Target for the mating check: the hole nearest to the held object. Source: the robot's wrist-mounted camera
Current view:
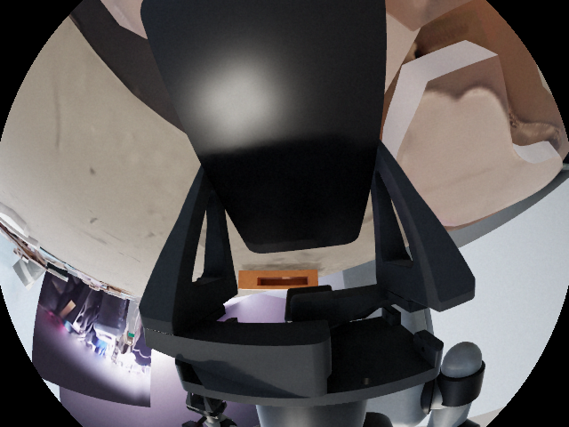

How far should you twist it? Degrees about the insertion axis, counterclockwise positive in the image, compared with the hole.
-2.7

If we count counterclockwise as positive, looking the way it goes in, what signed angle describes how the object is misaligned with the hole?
2.7°

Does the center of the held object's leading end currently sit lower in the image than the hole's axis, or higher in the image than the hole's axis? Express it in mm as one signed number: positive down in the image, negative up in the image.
-14

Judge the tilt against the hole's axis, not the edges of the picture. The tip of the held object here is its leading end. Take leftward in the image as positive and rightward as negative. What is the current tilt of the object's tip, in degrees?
-5.1°

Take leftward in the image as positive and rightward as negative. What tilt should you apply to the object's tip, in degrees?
5.1°

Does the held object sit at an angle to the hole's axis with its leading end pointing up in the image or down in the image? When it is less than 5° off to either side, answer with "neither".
down

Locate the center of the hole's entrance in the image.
[282, 281]

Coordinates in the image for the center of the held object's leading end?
[303, 243]

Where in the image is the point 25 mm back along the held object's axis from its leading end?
[300, 223]

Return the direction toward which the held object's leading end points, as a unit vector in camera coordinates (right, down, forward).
[0.15, 0.63, 0.77]

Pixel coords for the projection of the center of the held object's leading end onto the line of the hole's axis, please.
[264, 261]

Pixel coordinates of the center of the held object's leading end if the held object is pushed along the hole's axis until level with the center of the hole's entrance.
[300, 272]
